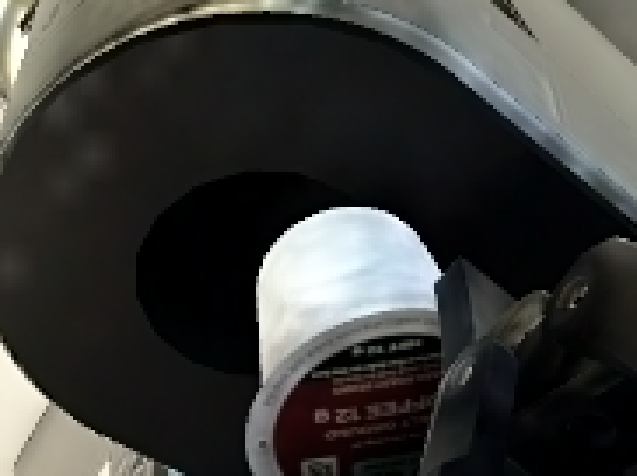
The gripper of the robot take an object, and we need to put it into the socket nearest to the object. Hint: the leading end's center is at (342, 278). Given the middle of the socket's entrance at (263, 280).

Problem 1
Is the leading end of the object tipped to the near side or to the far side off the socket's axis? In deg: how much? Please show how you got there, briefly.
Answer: Leading end at (342, 278)
30 mm back along its center line: (372, 372)
If it were straight, that would be at (360, 373)
The difference has a component of 1.2 px to the far side
At about 4.1 px/mm, that's 1.2 / 4.1 = 0.3 mm
Its back end leans asin(0.3 / 30) = 1° that way, so its leading end points to the near side
Answer: Near side, 1°
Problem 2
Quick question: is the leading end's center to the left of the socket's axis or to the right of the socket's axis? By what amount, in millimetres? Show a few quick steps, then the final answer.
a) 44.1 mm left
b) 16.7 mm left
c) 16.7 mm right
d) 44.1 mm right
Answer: Leading end at (342, 278), socket at (263, 280)
Gap along the axis ≈ 14.5 mm
Pushed straight in, it lands at (334, 239)
Its miss has a component of 76.3 px right
Scale that way ≈ 4.58 px/mm
Offset = 76.3 / 4.58 = 16.7 mm
Answer: c
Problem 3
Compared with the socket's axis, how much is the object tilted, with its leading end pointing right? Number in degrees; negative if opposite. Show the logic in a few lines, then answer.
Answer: Leading end at (342, 278)
30 mm back along its center line: (372, 372)
If it were straight, that would be at (360, 373)
The difference has a component of 11.9 px right
At about 5.46 px/mm, that's 11.9 / 5.46 = 2.2 mm
Its back end leans asin(2.2 / 30) = 4° that way, so its leading end points left
Answer: -4
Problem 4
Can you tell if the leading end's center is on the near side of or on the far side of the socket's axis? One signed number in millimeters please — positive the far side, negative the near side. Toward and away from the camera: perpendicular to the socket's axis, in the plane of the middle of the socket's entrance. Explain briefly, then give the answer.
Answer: Leading end at (342, 278), socket at (263, 280)
Gap along the axis ≈ 14.5 mm
Pushed straight in, it lands at (334, 239)
Its miss has a component of 30.7 px to the near side
Scale that way ≈ 3.77 px/mm
Offset = 30.7 / 3.77 = 8.1 mm
Answer: -8.1
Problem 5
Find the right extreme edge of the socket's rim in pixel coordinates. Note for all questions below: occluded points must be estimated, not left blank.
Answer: (389, 262)
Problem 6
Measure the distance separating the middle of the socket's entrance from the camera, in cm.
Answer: 22.9 cm
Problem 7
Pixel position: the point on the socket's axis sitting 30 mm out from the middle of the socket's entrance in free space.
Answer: (271, 368)
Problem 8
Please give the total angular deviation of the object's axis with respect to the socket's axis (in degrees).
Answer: 4°
